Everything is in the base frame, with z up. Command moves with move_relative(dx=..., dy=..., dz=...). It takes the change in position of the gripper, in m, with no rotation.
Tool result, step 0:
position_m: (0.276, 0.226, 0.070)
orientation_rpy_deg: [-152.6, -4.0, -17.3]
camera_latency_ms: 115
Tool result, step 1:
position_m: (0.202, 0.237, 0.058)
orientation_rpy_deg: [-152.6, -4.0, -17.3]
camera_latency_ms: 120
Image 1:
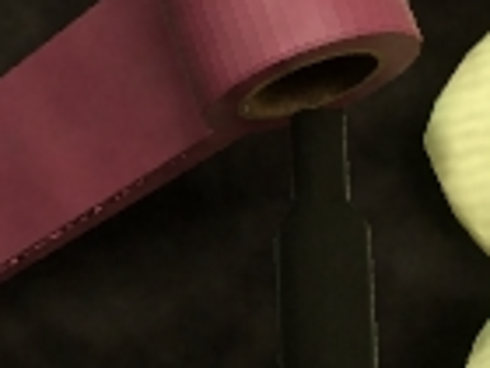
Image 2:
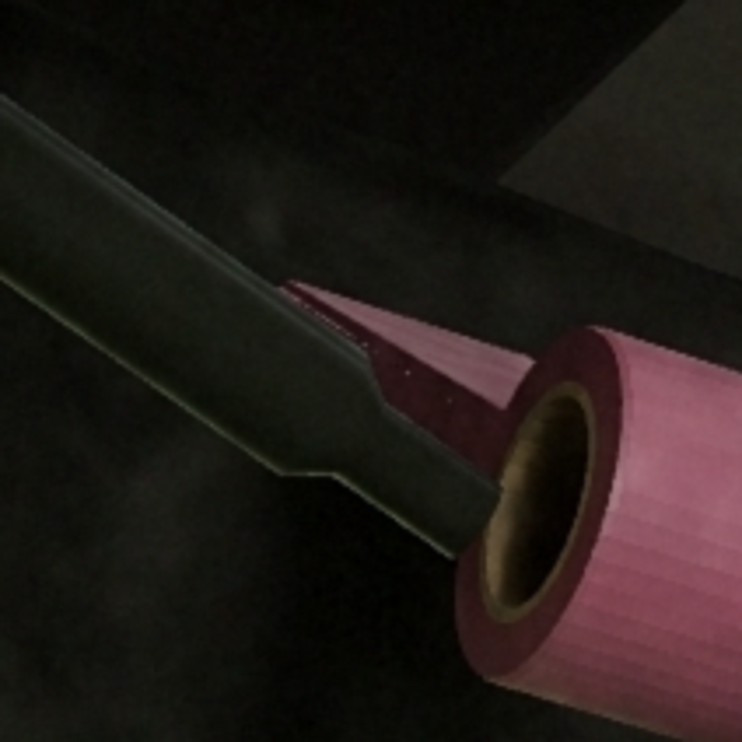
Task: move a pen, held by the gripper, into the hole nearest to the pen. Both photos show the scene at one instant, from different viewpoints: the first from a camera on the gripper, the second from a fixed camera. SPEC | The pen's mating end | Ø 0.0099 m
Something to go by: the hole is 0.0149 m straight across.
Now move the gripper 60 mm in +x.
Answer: move_relative(dx=0.060, dy=0.000, dz=0.000)
